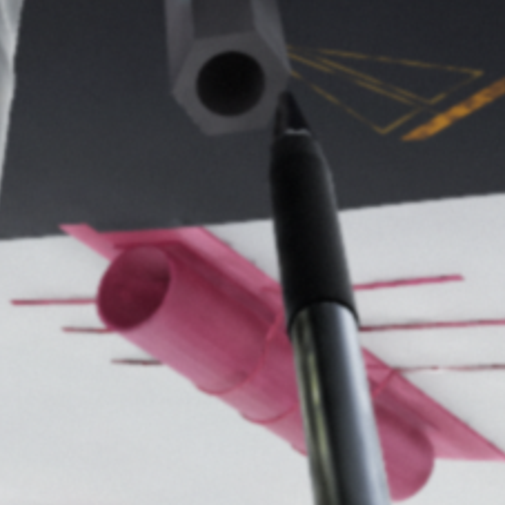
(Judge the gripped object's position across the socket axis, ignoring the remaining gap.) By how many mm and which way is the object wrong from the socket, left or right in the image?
8 mm right
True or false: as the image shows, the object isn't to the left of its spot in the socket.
True
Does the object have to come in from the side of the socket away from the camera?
Yes
